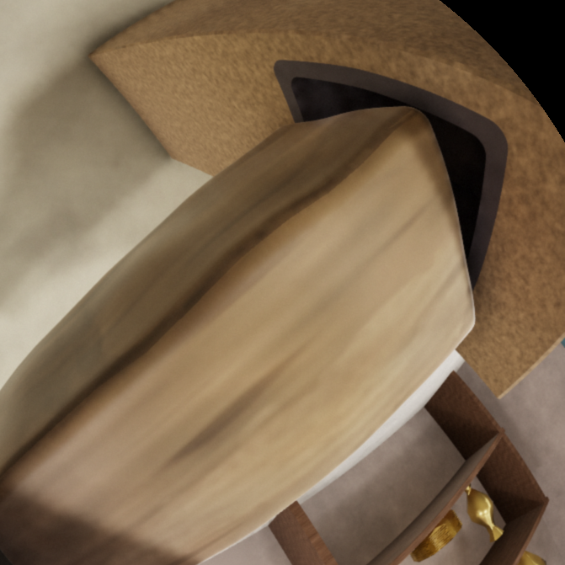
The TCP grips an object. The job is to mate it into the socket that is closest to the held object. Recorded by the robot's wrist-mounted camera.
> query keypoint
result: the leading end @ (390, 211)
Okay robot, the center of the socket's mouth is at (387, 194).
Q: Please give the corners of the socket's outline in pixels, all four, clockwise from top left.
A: (285, 72), (491, 142), (448, 314), (331, 224)
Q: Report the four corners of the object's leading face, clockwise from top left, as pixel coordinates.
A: (283, 120), (429, 101), (479, 327), (364, 269)
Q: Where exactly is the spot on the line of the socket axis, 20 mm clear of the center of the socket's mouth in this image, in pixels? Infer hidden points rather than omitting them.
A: (313, 261)
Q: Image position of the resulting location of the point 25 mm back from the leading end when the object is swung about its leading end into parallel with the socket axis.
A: (288, 305)
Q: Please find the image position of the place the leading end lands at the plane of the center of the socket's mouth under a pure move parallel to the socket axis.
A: (401, 201)
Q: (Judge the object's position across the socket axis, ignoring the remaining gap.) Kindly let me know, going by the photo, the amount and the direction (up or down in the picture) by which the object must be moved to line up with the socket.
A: Up, 2.3 mm
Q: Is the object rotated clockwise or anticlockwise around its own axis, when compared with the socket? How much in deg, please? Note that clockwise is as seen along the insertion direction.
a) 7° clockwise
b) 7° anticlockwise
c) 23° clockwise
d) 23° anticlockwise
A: d
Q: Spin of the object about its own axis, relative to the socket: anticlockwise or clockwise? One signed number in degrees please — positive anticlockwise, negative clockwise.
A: 23
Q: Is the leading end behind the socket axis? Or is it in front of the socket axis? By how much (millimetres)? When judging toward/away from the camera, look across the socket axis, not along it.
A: 1.9 mm in front
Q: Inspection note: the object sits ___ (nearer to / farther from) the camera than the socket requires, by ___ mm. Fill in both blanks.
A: Nearer to, 1.9 mm
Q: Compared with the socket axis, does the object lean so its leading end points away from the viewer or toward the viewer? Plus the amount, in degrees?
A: 0°
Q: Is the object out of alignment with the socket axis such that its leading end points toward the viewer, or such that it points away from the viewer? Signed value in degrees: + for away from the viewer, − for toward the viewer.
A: 0
